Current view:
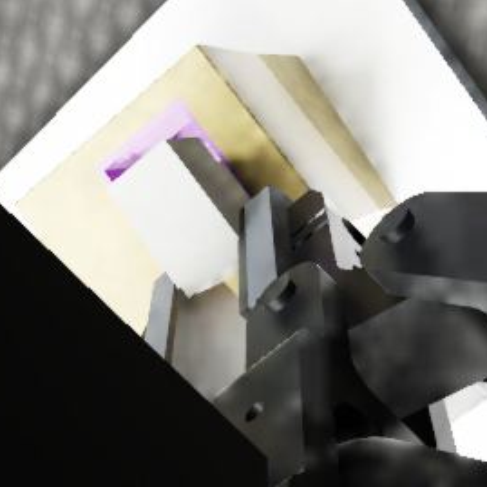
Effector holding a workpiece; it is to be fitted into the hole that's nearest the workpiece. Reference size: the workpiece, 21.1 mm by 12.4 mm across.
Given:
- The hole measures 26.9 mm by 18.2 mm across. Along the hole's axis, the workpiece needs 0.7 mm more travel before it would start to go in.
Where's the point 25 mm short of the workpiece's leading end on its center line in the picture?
(178, 218)

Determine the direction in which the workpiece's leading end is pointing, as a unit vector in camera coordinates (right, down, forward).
[0.29, 0.01, 0.96]

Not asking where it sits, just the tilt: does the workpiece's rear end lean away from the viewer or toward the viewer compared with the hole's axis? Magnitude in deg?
0°

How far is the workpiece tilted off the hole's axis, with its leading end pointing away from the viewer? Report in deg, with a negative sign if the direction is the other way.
0

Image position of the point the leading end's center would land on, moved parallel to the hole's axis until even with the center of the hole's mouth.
(227, 204)

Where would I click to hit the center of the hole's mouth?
(186, 199)

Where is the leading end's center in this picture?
(226, 204)

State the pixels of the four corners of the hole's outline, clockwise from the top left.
(103, 170), (179, 105), (273, 229), (194, 293)

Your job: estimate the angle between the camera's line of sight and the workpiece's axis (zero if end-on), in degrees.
18°

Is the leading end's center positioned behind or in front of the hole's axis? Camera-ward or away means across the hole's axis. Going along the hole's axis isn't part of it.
in front

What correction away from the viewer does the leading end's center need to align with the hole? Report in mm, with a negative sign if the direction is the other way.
7

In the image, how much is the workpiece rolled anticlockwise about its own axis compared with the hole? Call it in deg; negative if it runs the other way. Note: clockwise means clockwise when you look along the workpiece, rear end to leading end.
0

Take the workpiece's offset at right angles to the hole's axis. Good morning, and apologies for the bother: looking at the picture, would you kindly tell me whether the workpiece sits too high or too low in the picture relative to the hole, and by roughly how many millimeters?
Too low, by 2 mm

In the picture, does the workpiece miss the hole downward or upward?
It misses downward in the picture.
